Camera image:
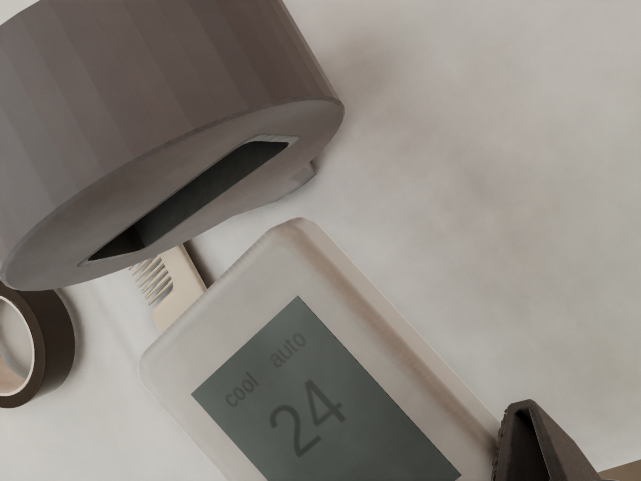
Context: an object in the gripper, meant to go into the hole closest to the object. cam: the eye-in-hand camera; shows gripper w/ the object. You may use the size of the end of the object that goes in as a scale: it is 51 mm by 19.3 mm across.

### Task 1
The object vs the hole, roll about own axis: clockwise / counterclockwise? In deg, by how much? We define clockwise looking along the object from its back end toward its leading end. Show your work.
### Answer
Across its leading end, its midline runs from [148, 351] to [287, 215]
Matched to the hole, that would run from [154, 346] to [283, 217]
So it's rolled about 7° clockwise
=> 7° clockwise

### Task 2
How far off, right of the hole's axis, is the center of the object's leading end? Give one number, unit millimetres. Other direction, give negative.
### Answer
-3.6

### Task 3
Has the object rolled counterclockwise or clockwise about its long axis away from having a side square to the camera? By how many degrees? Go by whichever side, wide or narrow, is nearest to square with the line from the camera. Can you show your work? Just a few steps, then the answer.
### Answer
Across its leading end, its midline runs from [148, 351] to [287, 215]
Square to the camera, that would run from [133, 359] to [292, 217]
So it's rolled about 25° counterclockwise
=> 25° counterclockwise

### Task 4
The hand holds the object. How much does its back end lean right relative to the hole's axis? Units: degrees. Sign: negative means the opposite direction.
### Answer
+13

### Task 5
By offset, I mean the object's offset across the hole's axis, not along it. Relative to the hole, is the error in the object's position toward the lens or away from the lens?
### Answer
Toward the lens

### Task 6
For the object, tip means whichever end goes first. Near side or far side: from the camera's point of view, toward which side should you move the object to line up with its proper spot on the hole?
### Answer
Far side

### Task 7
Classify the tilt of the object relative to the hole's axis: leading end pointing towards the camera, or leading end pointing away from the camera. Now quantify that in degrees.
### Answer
1° towards

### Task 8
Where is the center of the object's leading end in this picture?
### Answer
[215, 286]

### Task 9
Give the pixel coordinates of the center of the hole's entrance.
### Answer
[187, 202]

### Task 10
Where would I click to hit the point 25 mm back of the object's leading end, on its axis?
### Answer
[290, 370]

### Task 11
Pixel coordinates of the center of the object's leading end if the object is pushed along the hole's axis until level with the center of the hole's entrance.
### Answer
[165, 196]
